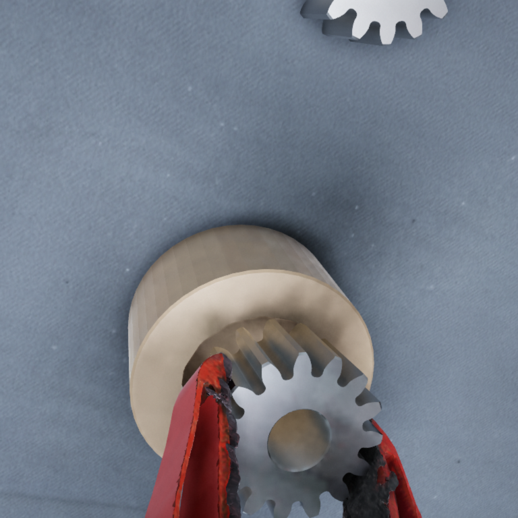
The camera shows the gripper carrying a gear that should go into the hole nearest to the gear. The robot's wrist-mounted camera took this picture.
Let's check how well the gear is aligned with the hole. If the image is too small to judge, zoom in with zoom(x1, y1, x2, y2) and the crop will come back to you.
zoom(110, 170, 430, 490)
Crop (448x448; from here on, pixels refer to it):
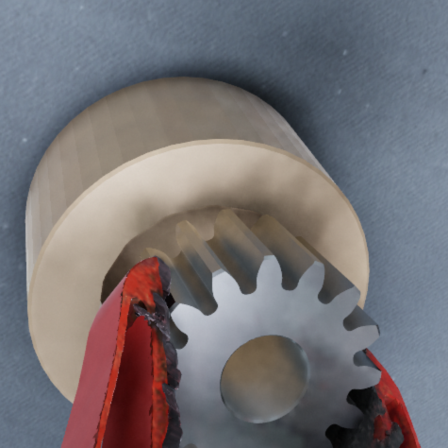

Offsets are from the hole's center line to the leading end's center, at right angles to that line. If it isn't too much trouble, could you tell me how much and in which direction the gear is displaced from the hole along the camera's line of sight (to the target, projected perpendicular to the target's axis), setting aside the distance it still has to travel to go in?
3 mm toward the camera

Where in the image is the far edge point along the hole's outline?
[235, 379]

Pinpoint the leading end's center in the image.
[222, 314]

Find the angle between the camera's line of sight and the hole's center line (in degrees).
36

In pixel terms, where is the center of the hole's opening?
[205, 301]

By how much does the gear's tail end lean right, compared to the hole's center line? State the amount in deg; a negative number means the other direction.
6

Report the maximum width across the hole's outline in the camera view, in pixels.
213

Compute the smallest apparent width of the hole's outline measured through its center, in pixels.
176

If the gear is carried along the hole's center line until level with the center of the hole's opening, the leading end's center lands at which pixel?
[211, 286]

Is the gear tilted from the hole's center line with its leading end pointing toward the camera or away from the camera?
away

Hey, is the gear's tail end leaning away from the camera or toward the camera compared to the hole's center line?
toward

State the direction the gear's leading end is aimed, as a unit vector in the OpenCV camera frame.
[-0.26, -0.21, 0.94]
